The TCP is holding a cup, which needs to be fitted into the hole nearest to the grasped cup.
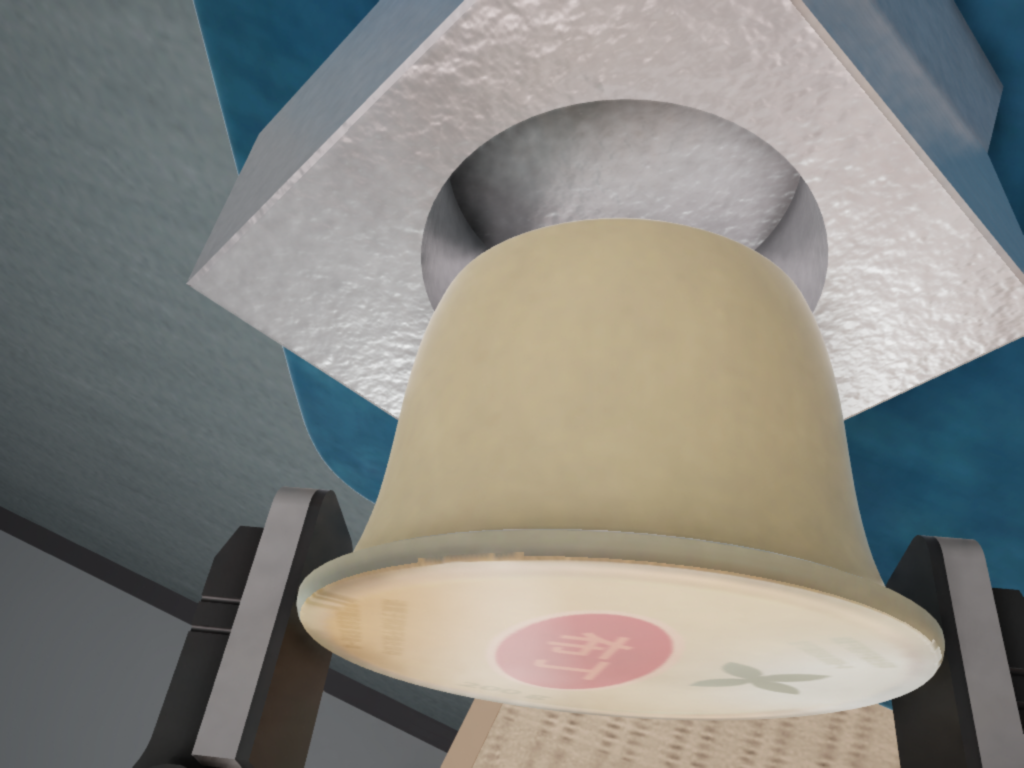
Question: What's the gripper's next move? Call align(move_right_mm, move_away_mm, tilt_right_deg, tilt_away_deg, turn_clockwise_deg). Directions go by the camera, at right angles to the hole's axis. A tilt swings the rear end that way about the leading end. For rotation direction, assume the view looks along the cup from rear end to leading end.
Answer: align(-0.5, -0.3, 1, -13, 0)
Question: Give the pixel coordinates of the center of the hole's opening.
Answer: (619,279)
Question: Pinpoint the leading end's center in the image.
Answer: (621,324)
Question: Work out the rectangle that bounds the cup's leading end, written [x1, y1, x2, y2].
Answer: [445, 209, 805, 407]
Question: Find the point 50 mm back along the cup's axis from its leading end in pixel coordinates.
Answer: (606,660)
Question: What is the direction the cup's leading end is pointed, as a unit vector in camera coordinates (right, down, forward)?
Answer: [0.09, -0.87, 0.48]
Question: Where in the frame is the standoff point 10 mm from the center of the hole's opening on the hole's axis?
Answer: (618,322)
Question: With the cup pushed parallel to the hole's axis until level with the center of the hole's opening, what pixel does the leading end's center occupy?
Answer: (622,280)
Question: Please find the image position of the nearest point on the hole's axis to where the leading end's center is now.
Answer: (618,323)
